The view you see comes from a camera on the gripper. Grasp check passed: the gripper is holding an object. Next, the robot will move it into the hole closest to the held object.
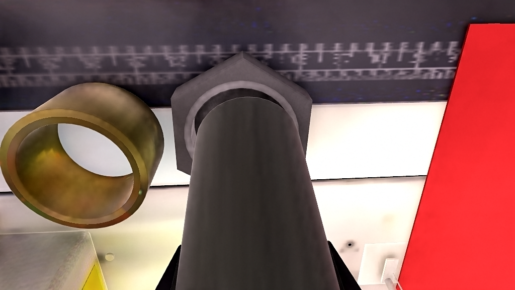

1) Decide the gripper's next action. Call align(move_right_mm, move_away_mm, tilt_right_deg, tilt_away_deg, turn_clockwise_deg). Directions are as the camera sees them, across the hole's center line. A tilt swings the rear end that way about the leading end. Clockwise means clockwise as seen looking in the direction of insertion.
align(-3.4, -0.7, 0, -5, 0)
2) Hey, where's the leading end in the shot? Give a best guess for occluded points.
(247, 142)
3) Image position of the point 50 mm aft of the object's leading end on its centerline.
(251, 198)
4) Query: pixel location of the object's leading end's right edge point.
(298, 140)
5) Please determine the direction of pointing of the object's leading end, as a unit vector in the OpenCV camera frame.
[-0.06, -0.53, 0.85]
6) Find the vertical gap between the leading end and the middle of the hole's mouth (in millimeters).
7.2 mm
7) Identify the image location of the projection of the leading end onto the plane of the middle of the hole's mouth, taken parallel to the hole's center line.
(247, 137)
